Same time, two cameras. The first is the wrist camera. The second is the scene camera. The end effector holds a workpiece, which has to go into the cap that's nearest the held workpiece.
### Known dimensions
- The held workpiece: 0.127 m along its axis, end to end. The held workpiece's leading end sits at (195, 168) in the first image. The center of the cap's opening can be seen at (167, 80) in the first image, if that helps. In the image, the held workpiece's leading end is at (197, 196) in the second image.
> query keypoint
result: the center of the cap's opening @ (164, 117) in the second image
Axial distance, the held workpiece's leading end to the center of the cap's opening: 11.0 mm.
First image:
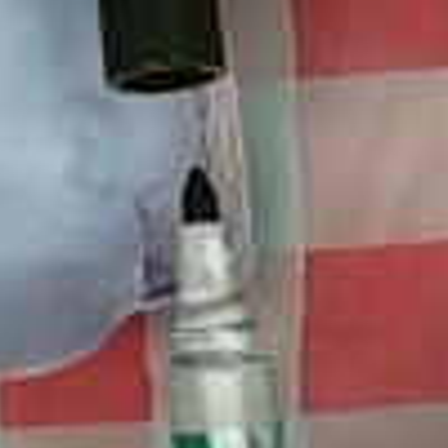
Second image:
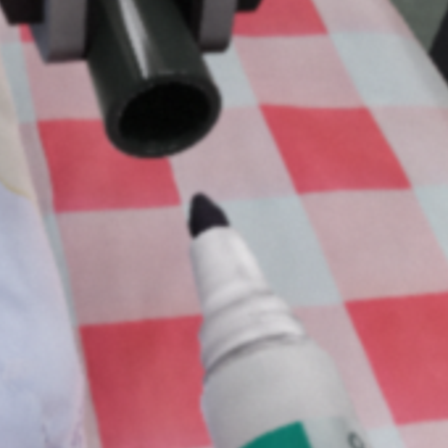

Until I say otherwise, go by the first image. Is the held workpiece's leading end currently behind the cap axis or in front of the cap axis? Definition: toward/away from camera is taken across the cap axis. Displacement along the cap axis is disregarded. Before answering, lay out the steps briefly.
The first image: leading end at (195, 168), cap at (167, 80)
The second image: leading end at (197, 196), cap at (164, 117)
Let g be the gap along the axis, d the offset away from the first image's camera, and s the offset to the right in the first image
s ≈ 2.4 mm
In the first image it looks 11.5 mm out along the axis: 0.98 g + 0.21 d = 11.5
In the second image it looks 0.4 mm across the axis (right is positive): -0.49 d + 0.87 s = 0.4
Solving: g = 11.0 mm, d = 3.4 mm
Answer: Behind
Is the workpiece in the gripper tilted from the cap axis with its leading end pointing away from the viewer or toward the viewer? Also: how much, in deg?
Toward, 2 degrees
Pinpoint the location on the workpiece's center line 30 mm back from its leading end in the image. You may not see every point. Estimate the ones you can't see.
(221, 386)
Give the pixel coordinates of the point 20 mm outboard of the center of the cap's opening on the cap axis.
(184, 234)
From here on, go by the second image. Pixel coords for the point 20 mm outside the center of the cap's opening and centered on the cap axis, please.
(208, 233)
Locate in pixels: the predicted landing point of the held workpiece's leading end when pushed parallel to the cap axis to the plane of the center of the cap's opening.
(174, 136)
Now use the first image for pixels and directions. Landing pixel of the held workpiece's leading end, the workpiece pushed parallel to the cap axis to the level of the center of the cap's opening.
(185, 84)
